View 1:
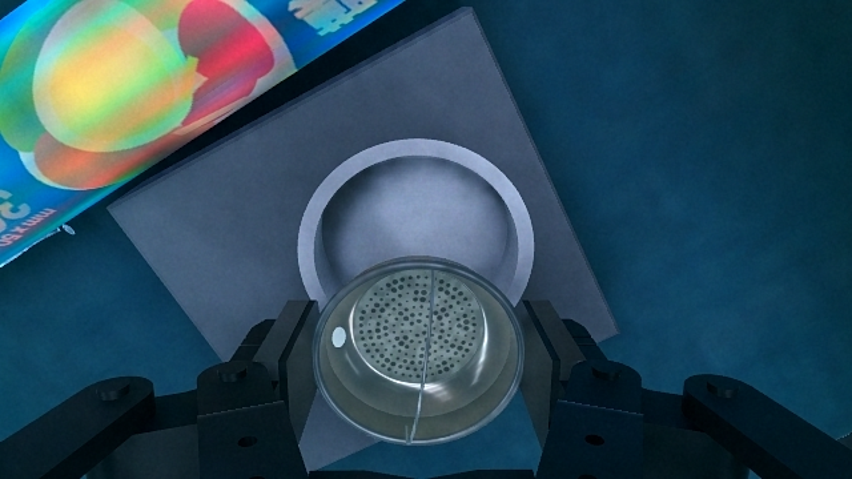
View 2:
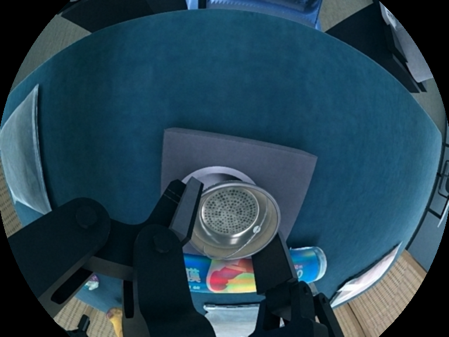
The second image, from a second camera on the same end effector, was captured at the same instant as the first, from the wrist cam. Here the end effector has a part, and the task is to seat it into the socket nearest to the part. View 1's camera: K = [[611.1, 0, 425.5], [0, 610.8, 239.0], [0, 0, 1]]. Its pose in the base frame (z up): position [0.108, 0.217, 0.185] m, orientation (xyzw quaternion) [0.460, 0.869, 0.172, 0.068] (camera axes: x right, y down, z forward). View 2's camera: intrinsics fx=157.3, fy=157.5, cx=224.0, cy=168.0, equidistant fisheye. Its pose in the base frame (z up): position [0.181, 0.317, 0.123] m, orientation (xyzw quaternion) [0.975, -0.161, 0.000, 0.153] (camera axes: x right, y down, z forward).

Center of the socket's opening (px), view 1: (416,255)
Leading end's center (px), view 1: (418,327)
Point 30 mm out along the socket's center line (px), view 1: (420,305)
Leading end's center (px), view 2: (230,212)
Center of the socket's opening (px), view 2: (217,210)
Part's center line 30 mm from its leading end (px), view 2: (237,249)
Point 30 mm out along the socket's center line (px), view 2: (217,238)
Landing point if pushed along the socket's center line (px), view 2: (228,198)
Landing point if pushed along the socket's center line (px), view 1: (416,296)

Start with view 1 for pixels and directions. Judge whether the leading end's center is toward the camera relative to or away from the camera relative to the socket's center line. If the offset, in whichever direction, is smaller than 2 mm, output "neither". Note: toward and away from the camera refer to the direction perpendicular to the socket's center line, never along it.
Away

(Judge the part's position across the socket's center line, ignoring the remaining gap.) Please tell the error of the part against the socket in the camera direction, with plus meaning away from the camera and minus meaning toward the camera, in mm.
+13 mm

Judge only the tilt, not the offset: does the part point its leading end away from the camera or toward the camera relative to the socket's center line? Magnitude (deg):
Toward, 1°

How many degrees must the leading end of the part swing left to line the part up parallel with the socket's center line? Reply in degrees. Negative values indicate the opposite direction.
1

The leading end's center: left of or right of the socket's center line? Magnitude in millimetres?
Left, 1 mm

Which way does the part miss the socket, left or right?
left
